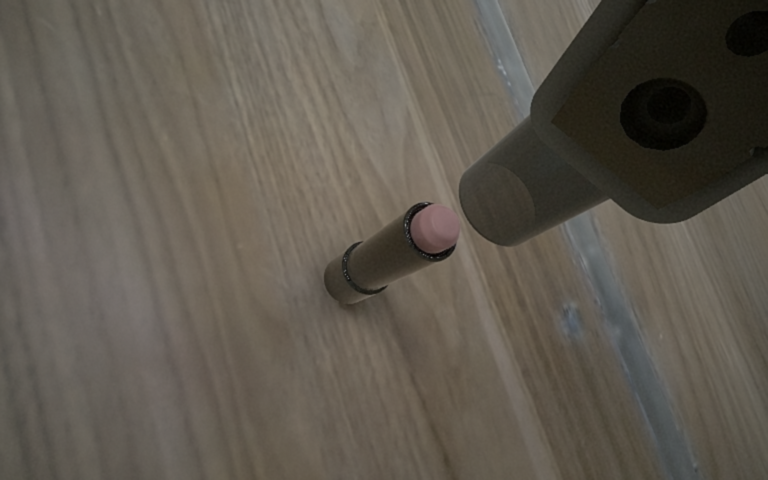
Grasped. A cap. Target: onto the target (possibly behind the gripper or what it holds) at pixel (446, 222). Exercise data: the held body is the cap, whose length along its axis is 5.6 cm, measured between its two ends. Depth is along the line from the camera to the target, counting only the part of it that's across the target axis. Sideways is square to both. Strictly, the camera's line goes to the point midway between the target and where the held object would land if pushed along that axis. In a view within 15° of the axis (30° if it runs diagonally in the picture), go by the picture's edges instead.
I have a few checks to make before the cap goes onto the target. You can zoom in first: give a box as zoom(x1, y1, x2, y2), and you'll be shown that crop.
zoom(370, 100, 570, 300)
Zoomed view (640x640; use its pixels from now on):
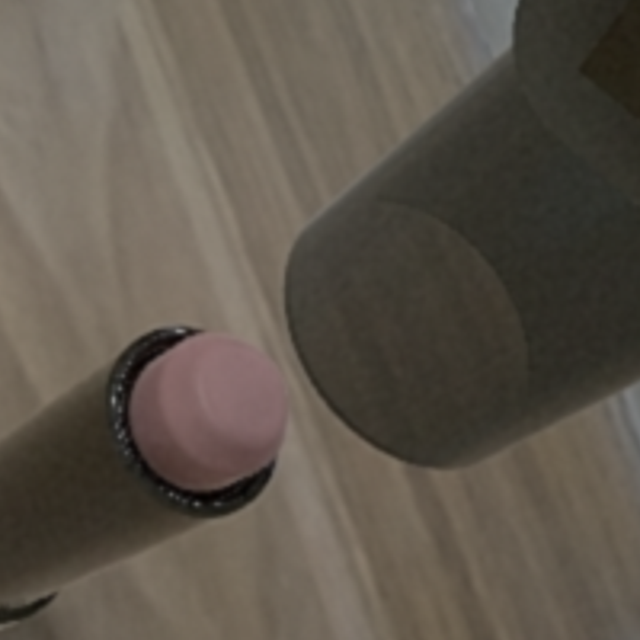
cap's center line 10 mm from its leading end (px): (520, 255)

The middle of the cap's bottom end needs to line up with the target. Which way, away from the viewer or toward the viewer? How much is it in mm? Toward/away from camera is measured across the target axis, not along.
1.7 mm away

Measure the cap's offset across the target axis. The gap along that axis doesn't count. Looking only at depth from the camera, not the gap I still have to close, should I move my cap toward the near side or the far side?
Toward the far side.
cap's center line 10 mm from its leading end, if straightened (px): (529, 265)
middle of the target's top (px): (245, 391)
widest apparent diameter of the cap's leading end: 299 px
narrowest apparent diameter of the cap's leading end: 217 px
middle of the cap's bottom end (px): (412, 328)
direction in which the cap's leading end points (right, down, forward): [-0.38, 0.34, 0.86]
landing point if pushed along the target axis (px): (241, 421)

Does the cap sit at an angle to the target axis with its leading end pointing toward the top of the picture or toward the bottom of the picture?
down

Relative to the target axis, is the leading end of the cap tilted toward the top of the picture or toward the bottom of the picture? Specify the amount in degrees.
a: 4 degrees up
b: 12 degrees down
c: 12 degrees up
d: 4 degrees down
d
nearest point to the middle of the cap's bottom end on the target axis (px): (414, 294)
